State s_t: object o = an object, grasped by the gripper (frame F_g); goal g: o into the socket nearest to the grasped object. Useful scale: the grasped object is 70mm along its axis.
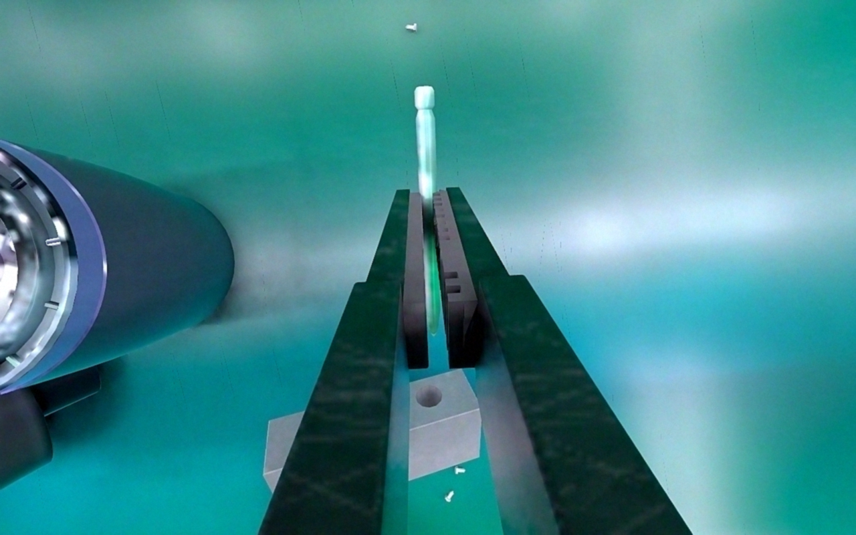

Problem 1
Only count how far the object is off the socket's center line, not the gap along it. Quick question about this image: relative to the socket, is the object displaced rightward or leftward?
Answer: It's displaced rightward.
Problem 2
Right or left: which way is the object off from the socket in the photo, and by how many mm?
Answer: Right, 2.7 mm
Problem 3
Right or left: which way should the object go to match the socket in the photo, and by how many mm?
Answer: Left, 2.7 mm
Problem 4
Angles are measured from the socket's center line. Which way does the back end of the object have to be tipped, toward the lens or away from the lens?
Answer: Toward the lens
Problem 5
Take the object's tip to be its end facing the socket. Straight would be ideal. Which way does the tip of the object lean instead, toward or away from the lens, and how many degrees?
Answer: Toward the lens, 10°
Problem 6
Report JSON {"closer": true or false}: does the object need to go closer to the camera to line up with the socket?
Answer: {"closer": false}
